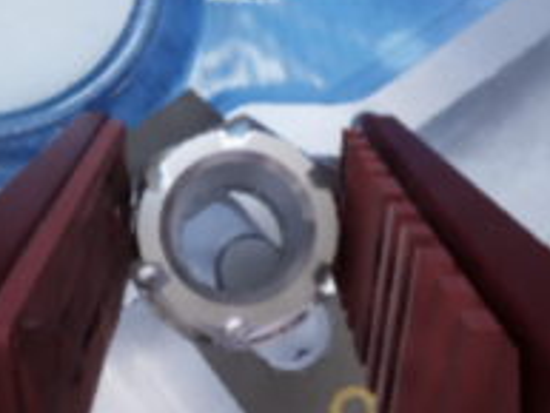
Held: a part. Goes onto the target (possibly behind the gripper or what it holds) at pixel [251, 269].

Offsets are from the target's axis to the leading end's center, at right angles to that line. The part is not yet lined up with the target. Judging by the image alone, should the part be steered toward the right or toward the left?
Toward the right

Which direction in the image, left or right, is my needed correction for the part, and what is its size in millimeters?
Right, 5 mm

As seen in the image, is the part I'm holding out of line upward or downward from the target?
upward

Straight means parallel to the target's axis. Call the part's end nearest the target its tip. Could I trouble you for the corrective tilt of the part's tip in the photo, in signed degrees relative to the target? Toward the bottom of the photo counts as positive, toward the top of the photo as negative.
+4°
